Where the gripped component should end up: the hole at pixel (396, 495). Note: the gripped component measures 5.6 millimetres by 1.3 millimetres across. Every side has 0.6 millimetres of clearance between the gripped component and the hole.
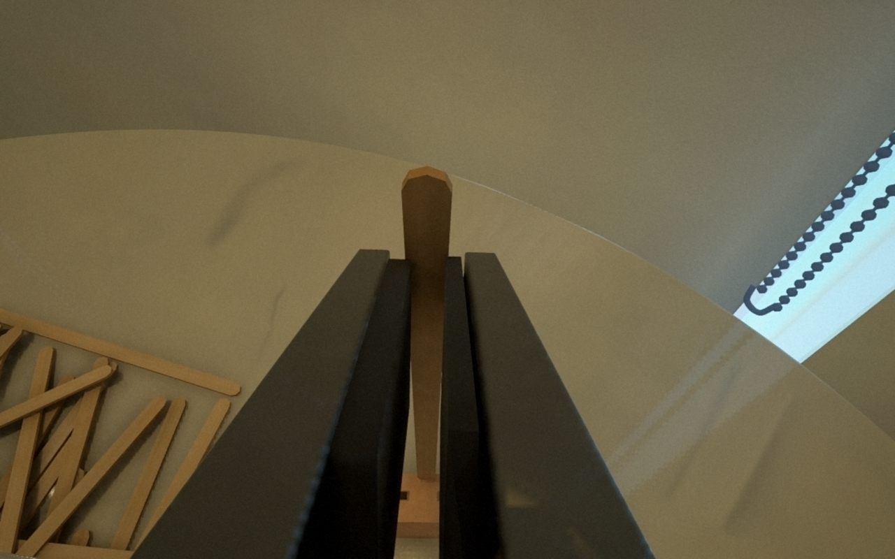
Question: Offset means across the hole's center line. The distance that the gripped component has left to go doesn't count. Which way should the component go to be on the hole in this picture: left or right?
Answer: left
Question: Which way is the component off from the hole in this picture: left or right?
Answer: right
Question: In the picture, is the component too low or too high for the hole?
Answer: It's too high in the picture.
